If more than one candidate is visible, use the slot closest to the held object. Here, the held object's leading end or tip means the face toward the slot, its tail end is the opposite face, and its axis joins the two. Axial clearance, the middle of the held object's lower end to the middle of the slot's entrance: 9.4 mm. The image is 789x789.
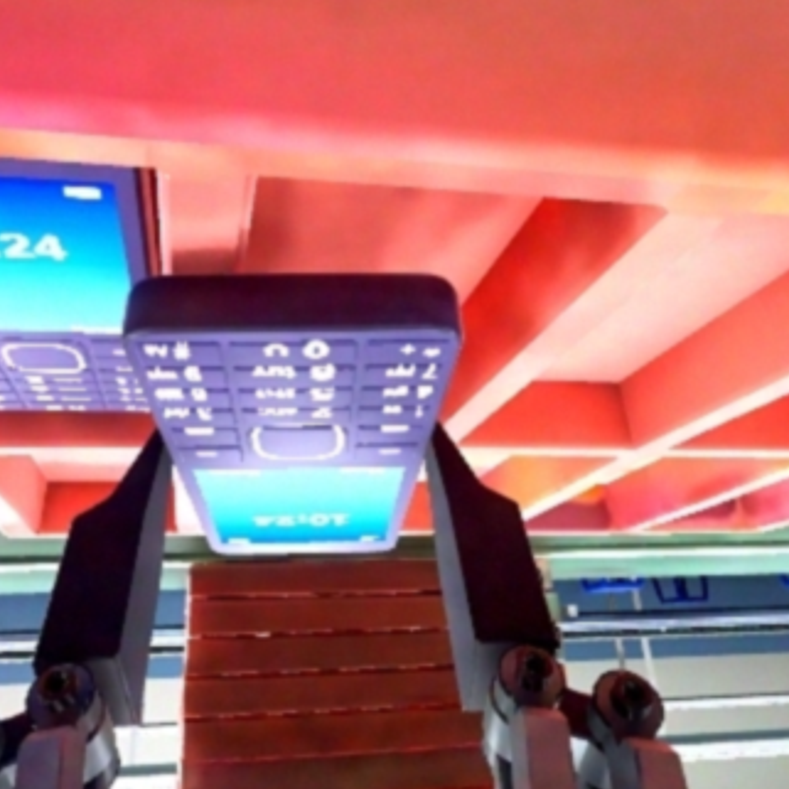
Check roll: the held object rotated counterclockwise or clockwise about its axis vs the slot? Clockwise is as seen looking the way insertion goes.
counterclockwise
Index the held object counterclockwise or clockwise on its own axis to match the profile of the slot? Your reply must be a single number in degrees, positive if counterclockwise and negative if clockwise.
-8.7
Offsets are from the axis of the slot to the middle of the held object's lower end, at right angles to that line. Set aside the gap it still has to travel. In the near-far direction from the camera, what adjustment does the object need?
Move it nearer the camera.
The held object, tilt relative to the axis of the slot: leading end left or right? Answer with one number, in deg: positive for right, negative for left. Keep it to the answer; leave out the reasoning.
0.6
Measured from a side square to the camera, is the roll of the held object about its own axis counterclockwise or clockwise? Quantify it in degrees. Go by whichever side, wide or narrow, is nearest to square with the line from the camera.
counterclockwise, 1.0 deg
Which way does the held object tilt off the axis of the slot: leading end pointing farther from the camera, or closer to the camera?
farther
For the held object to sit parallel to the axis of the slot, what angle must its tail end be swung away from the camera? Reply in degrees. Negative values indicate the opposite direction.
7.0
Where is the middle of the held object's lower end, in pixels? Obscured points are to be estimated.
[300, 424]
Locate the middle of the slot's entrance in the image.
[367, 364]
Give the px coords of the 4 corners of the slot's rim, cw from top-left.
[246, 174], [672, 205], [419, 447], [213, 444]
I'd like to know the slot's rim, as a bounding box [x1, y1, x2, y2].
[213, 174, 672, 447]
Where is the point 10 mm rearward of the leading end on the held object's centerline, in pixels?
[300, 464]
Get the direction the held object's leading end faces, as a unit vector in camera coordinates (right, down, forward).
[-0.02, -0.84, 0.54]
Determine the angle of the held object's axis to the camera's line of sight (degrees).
66.5 deg
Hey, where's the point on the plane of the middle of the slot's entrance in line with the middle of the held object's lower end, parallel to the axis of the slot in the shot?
[299, 386]
